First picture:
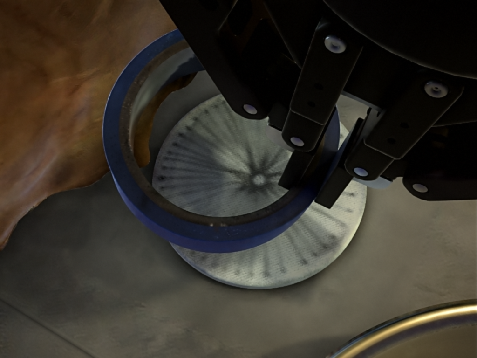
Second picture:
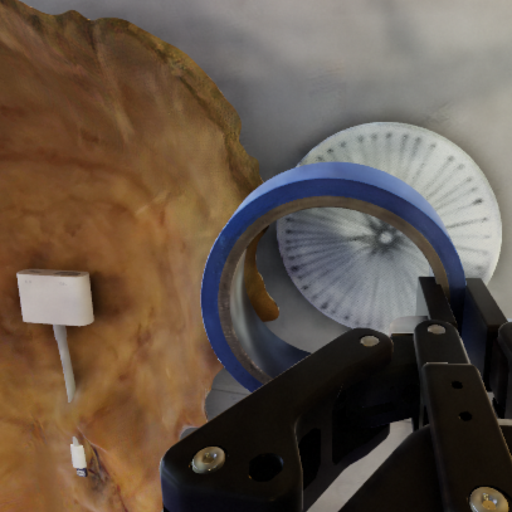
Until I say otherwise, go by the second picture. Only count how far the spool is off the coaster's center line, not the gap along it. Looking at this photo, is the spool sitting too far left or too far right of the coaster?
It's sitting too far left.
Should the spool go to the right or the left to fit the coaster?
It should go to the right.
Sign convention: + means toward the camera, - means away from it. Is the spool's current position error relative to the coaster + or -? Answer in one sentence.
The error is -.
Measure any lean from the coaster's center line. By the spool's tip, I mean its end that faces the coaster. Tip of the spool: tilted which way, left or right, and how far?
7.2° to the left
